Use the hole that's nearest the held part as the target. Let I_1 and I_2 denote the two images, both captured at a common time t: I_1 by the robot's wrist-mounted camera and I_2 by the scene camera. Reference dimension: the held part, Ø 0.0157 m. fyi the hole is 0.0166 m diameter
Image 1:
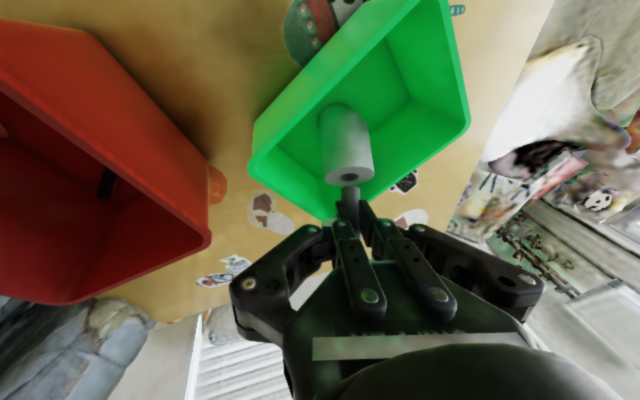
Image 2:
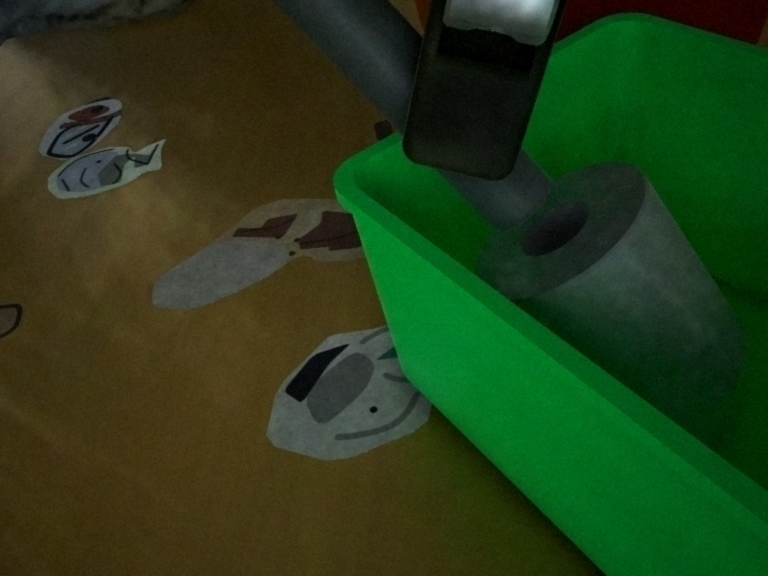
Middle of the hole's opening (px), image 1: (348, 177)
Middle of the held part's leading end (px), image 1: (350, 187)
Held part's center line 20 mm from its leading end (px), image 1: (350, 210)
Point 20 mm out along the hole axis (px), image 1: (351, 199)
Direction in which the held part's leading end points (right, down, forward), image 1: [0.01, -0.98, 0.18]
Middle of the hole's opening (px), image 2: (553, 228)
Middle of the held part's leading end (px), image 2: (524, 207)
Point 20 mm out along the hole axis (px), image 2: (502, 159)
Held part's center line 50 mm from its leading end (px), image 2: (355, 28)
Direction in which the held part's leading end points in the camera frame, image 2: [0.70, 0.65, 0.29]
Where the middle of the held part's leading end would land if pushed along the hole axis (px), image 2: (545, 234)
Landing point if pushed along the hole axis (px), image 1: (349, 178)

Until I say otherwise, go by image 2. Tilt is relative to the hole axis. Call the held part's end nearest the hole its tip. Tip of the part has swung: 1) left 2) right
2

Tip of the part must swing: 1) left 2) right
1

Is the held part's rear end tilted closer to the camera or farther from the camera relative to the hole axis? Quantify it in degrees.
Farther, 5 degrees

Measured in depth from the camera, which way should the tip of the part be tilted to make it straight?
Away from the camera

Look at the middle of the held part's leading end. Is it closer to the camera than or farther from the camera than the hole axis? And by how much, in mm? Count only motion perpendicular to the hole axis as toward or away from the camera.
0.0 mm
